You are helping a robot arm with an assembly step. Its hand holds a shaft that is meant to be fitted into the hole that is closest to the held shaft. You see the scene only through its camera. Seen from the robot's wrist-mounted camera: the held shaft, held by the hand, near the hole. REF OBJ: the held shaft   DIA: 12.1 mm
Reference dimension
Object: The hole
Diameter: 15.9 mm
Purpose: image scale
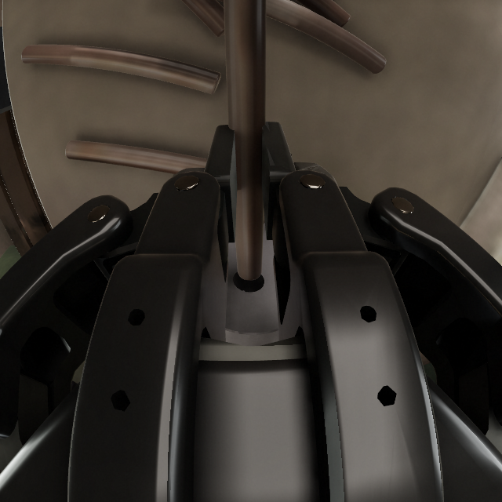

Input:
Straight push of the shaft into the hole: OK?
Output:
No. Swing the shaft's back end 6.6° right and 3.5° farther from the camera, pivoting on its leading end. Move the shaft 2 mm closer to the camera. Then guide it straight in.
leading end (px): (249, 272)
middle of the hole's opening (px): (248, 280)
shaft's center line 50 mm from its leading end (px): (248, 181)
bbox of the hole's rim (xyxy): [233, 268, 264, 292]
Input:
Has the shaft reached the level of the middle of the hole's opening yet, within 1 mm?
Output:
no
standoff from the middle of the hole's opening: 4 mm
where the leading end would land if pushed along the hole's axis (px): (248, 277)
